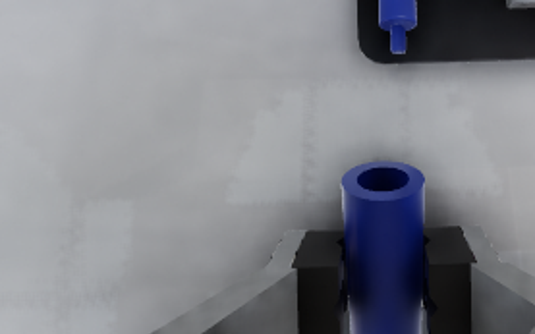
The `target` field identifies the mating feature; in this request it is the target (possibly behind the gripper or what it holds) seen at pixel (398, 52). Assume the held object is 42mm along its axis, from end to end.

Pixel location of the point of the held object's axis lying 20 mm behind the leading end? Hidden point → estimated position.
[384, 258]
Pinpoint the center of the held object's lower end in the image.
[383, 178]
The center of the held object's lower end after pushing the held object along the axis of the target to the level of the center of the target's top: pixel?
[379, 42]
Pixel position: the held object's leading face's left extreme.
[341, 178]
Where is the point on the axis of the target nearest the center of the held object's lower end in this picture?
[403, 174]
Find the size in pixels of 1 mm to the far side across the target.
1.0
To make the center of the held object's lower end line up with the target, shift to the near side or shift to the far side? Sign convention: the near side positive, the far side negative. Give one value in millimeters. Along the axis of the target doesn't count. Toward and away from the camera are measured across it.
-10
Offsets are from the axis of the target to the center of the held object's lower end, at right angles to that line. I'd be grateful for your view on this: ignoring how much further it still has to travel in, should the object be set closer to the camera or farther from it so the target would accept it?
farther
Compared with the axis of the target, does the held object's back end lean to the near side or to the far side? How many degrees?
22° to the far side
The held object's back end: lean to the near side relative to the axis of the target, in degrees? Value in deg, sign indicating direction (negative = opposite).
-22
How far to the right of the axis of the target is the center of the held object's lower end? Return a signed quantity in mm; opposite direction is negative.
-5
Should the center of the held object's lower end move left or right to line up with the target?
right
